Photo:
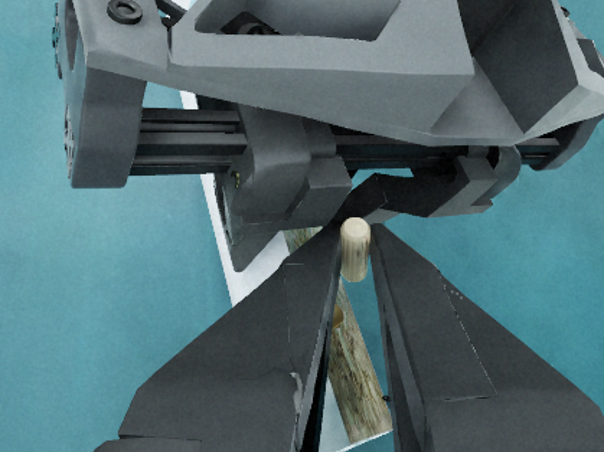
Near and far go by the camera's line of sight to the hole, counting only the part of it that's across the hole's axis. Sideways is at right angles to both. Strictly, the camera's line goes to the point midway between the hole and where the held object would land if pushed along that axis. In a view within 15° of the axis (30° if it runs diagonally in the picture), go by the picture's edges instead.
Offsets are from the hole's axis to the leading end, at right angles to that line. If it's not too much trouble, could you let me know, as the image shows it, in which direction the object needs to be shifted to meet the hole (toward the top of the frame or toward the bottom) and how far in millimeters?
Toward the bottom of the frame, 5.0 mm
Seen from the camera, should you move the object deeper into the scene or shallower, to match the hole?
Shallower
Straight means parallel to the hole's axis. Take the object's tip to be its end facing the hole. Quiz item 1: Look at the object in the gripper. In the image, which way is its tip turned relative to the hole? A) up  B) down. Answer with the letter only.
B
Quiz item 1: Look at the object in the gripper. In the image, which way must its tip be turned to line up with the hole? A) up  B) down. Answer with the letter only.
A
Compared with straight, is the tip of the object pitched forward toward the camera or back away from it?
The tip is pitched back away from the camera.
